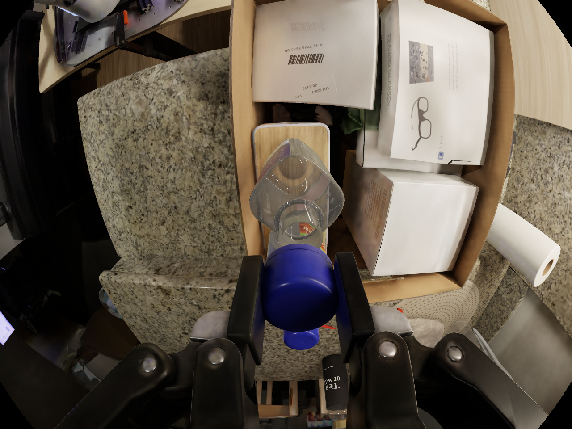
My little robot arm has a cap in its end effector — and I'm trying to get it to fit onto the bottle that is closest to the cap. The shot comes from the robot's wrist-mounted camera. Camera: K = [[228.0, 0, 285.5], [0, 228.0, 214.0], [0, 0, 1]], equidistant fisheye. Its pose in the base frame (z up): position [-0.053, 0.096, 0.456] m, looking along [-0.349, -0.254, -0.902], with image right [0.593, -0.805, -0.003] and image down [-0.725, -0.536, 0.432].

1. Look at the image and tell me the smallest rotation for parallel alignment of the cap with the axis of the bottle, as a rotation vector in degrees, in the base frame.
[2, -1, 0]
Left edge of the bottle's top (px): [278, 241]
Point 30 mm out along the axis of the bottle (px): [304, 274]
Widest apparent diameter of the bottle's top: 45 px
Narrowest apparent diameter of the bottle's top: 38 px

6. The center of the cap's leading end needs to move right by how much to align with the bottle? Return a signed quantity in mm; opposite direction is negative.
2.8

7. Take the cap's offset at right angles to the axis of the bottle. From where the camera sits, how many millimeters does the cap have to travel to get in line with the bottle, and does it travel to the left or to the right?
2.8 mm, to the right
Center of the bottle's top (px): [300, 239]
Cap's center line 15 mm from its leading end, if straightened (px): [299, 298]

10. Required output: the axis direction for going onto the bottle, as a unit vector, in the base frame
[0.00, 0.00, -1.00]
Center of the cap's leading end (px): [297, 273]
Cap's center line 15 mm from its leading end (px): [298, 297]
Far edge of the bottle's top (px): [302, 257]
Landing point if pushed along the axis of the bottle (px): [295, 234]

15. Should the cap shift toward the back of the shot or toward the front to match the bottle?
Toward the back

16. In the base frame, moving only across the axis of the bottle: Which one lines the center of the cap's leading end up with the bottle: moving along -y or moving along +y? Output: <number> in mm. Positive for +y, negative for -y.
-4.7
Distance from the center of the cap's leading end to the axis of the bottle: 4.8 mm
